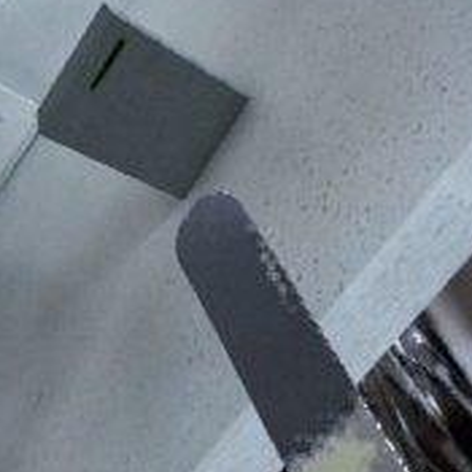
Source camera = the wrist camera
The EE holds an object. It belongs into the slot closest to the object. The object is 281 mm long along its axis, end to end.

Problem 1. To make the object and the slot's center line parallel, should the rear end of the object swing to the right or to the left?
left

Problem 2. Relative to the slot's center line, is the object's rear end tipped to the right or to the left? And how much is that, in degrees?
8° right

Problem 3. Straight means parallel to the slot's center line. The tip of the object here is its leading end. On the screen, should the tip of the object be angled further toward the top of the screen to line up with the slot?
No

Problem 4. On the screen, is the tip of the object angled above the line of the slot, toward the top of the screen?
Yes

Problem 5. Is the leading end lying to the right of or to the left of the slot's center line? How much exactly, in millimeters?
3.1 mm right

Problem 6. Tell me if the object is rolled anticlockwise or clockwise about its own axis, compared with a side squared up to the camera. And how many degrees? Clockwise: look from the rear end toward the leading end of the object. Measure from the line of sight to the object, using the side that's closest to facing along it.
34° anticlockwise

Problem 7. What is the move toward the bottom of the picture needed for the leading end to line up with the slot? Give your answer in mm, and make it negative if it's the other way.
-4.0

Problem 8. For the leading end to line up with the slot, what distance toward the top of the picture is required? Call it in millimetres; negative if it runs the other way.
+4.0

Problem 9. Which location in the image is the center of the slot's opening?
(107, 64)

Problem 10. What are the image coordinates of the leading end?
(193, 207)

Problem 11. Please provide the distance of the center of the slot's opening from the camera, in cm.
36.6 cm

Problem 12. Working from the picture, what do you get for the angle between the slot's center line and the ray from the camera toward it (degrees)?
14

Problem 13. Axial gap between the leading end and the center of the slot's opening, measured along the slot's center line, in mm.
Can't tell exactly when looking along the axis: about 145 to 183 mm. A look from the side would help.

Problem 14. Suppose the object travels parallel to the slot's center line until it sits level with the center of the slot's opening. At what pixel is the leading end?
(115, 71)
